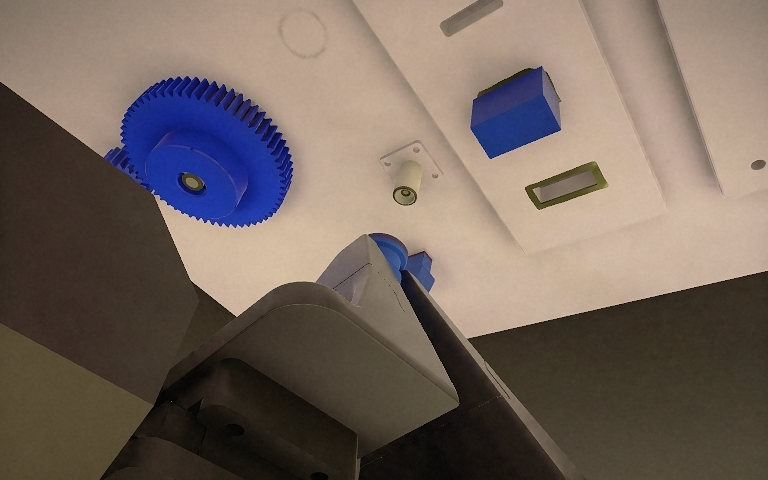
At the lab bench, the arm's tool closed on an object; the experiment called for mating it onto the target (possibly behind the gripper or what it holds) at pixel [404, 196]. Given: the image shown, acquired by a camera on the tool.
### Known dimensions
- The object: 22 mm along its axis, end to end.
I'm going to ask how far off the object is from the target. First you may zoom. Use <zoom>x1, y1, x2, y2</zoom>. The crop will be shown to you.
<zoom>310, 80, 490, 260</zoom>
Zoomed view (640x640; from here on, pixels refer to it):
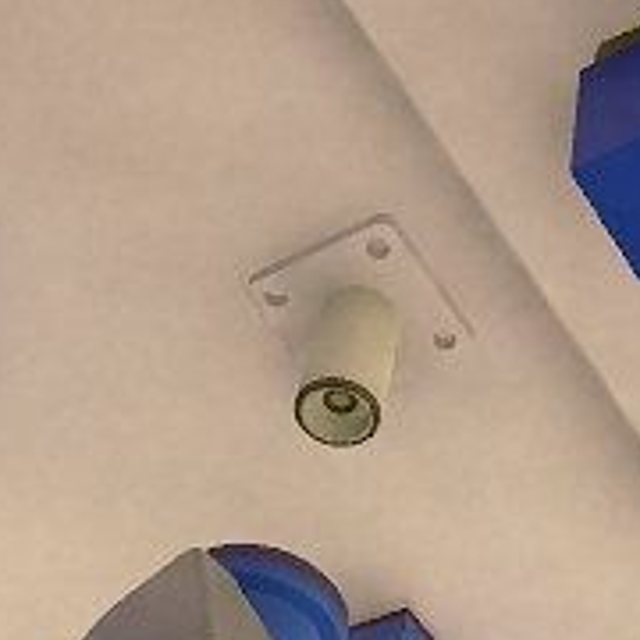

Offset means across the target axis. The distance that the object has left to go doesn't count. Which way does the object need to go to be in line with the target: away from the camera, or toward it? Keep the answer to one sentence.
It needs to go away from the camera.

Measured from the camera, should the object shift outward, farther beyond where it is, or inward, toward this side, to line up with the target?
Outward

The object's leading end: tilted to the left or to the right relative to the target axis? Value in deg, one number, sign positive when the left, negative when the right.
-1

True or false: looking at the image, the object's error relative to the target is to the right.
False

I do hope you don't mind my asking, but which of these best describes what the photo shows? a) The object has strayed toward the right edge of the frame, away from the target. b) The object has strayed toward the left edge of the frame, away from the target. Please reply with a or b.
b

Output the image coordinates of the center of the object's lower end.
(261, 602)

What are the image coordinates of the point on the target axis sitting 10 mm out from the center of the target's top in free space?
(320, 486)

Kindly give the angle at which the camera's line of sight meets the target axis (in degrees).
42 degrees

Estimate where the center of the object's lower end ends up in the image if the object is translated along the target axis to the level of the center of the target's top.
(324, 354)
